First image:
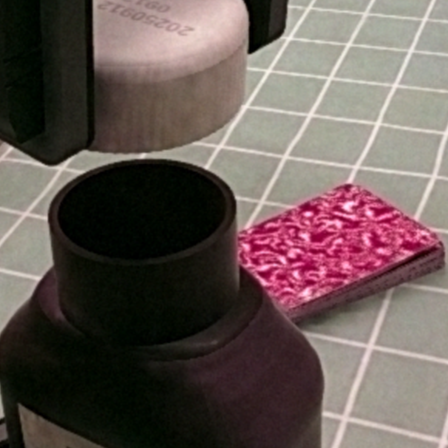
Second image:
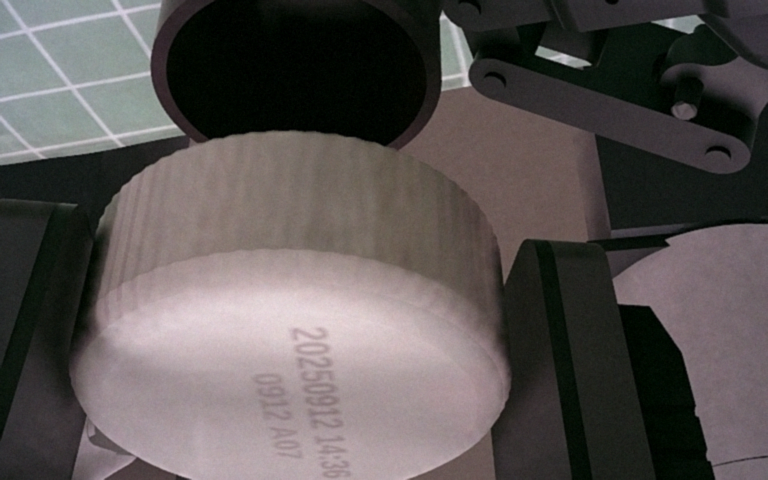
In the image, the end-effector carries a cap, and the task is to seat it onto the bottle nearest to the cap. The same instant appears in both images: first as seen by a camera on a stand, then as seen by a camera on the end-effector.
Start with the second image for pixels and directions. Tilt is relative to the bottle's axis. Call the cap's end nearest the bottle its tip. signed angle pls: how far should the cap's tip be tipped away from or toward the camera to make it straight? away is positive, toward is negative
-6°
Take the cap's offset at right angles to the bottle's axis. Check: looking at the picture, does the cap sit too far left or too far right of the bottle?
Too far right
